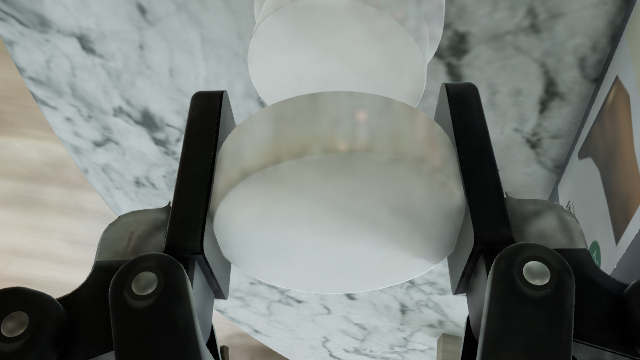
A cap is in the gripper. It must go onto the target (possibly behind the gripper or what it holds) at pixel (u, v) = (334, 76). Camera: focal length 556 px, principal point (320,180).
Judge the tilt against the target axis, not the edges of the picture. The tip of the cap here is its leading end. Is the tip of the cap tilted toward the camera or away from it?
away
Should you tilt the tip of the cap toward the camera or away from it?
toward
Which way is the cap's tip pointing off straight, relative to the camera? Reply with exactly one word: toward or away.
away
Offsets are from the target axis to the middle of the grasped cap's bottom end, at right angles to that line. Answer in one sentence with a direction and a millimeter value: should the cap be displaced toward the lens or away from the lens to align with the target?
It should be displaced 1 mm toward the lens.
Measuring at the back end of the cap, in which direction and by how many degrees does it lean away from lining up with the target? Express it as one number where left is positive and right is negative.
-10°
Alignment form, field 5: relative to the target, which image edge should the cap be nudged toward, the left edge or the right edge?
Left edge
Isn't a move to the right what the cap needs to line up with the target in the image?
No
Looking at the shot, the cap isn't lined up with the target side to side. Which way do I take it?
Left
